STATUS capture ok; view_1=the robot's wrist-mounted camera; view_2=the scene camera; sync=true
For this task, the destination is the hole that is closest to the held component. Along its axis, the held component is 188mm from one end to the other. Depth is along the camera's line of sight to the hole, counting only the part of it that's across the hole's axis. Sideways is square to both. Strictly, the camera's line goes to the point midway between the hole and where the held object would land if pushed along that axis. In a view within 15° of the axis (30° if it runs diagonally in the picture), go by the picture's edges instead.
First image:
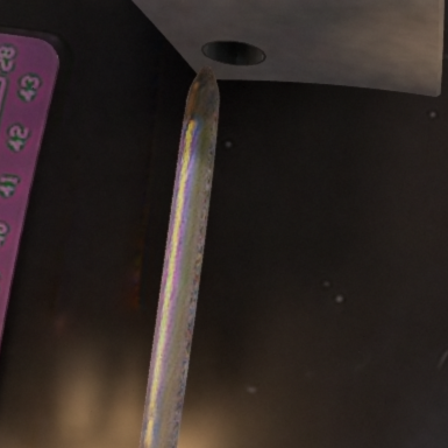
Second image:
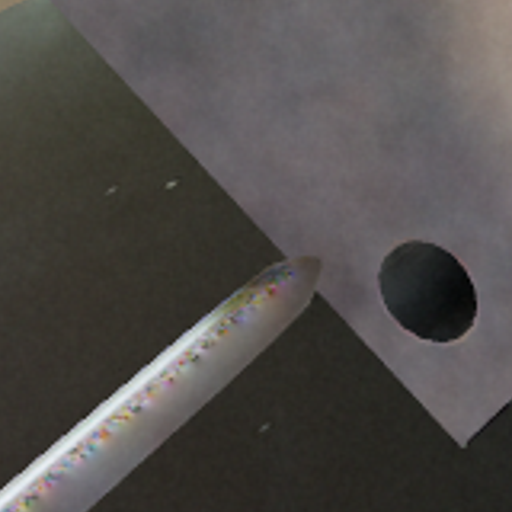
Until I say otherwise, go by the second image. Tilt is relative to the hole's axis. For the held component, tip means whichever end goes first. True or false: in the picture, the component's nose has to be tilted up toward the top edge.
False
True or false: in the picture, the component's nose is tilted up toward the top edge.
True
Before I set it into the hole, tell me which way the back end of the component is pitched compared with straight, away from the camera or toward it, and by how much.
Away from the camera by 2°
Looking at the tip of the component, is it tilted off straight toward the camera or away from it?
Toward
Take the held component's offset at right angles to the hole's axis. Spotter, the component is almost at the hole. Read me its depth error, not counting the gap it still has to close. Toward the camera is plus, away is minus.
-1.6 mm
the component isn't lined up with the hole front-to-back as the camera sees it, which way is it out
back, away from the camera
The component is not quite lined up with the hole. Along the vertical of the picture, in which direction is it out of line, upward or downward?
Upward
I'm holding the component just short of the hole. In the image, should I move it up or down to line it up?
down
